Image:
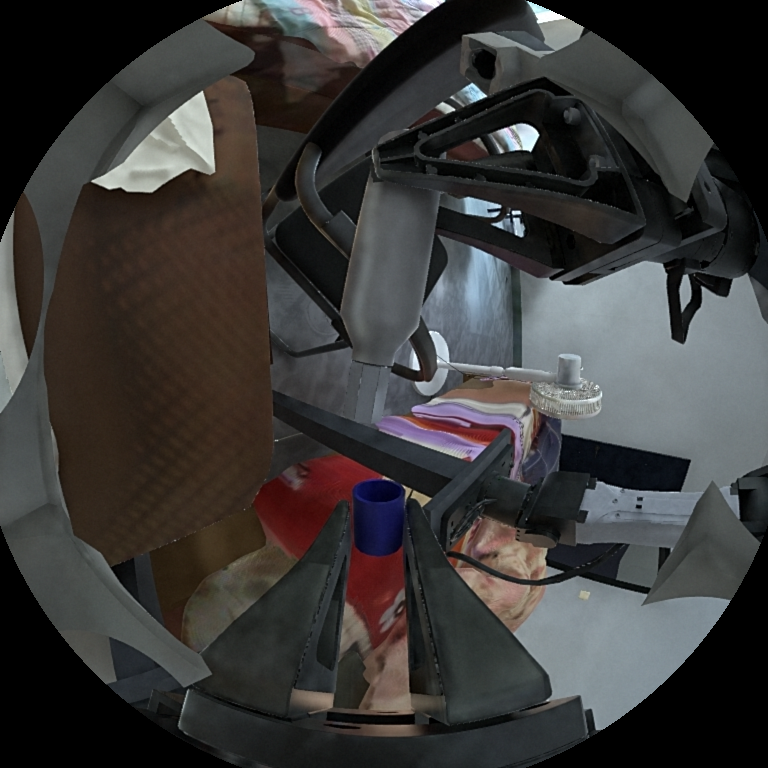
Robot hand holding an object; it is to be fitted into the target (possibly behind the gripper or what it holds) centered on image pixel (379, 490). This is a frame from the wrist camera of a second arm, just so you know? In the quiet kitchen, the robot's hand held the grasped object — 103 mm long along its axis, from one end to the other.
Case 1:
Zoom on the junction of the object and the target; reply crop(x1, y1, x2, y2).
crop(210, 200, 520, 510)
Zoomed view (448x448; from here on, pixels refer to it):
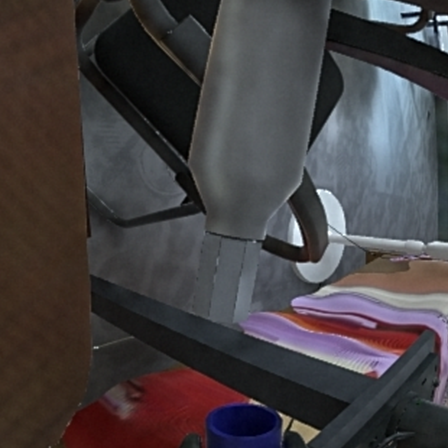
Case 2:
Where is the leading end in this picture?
x=219, y=313
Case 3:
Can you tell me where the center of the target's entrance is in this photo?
x=244, y=420
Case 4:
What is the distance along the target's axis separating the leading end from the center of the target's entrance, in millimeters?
23.5
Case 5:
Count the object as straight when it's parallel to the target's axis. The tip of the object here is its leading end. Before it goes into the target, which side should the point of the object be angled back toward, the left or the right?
It should be angled back toward the right.
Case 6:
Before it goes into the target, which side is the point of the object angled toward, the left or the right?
It's angled toward the left.
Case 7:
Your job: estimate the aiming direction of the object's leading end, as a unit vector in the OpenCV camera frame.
[-0.18, 0.97, 0.16]
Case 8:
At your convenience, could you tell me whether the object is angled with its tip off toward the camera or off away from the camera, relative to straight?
Away
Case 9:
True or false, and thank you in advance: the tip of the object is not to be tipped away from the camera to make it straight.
True
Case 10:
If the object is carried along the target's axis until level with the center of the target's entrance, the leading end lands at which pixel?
x=220, y=404
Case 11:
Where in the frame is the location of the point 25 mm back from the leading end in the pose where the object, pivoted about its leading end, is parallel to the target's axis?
x=221, y=205
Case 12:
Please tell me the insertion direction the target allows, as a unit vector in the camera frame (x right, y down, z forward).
[-0.02, 0.99, 0.12]
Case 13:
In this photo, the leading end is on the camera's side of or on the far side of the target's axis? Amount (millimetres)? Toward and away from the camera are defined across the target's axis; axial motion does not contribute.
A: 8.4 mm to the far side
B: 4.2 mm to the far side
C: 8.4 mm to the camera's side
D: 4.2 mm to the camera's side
A
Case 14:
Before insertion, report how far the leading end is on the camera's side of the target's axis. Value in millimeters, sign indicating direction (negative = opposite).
-8.4
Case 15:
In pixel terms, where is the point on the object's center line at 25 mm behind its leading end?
x=238, y=206
